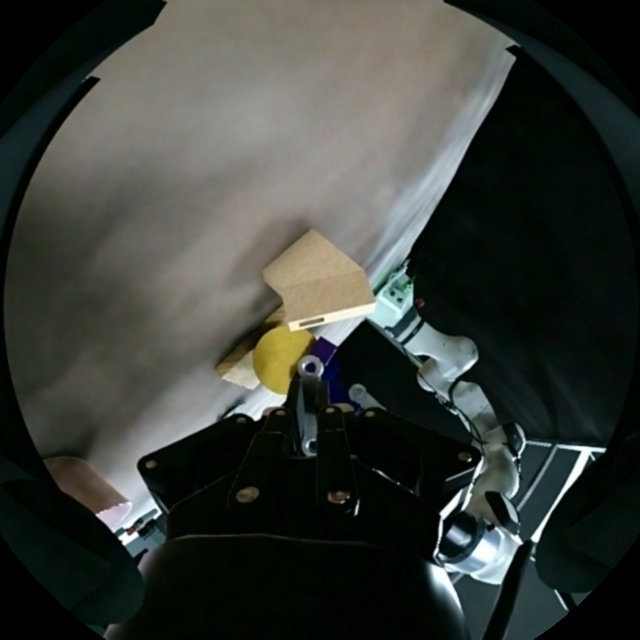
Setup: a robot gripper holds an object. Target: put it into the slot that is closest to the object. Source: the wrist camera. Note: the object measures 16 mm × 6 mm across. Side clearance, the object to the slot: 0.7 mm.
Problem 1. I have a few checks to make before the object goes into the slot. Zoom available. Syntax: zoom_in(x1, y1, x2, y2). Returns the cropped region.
zoom_in(240, 270, 400, 430)
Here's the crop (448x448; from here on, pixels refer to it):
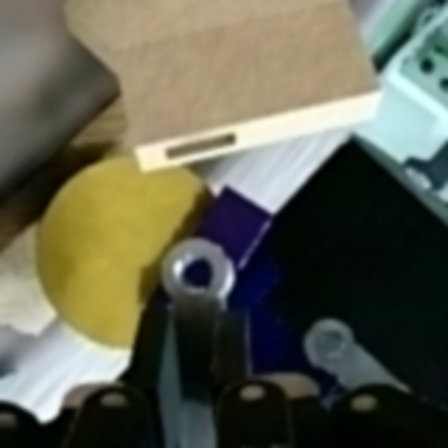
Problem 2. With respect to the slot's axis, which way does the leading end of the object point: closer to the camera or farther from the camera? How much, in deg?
closer, 9°
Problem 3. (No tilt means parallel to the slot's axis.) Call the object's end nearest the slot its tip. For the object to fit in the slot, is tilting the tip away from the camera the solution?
Yes
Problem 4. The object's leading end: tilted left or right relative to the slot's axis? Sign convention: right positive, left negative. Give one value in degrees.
11
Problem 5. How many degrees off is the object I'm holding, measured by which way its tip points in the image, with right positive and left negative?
11°
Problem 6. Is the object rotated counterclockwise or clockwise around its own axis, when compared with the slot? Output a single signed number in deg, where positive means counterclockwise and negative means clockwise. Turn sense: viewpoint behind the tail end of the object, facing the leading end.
12
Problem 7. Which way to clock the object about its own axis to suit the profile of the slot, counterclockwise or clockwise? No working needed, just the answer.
clockwise
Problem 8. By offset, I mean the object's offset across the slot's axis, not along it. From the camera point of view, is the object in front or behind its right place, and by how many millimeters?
Behind, 6.1 mm
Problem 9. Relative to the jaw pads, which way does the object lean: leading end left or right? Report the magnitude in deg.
0°
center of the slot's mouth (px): [200, 146]
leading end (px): [196, 240]
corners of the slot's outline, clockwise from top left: [164, 148], [236, 131], [236, 144], [166, 161]
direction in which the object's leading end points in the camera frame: [-0.05, -0.96, 0.26]
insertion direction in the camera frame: [-0.24, -0.88, 0.41]
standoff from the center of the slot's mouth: 20.3 mm
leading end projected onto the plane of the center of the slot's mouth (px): [177, 163]
